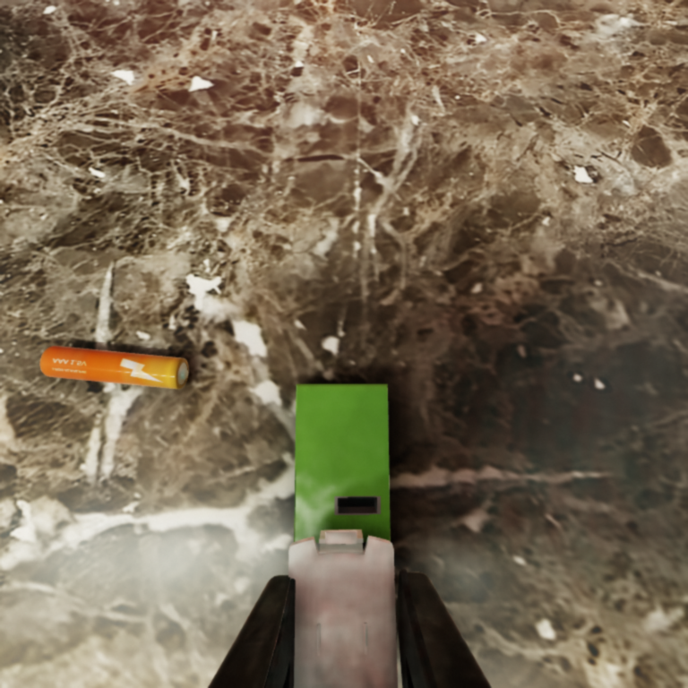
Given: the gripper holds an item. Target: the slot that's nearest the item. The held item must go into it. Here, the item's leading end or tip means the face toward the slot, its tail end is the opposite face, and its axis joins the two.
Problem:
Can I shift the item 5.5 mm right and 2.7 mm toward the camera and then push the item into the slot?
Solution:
Yes. It's already straight, so go ahead.
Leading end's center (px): (341, 532)
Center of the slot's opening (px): (357, 505)
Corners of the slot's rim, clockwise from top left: (338, 497), (377, 497), (377, 513), (338, 513)
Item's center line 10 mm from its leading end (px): (341, 548)
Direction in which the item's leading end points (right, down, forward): [-0.01, 0.14, 0.99]
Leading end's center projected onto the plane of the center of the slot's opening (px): (340, 518)
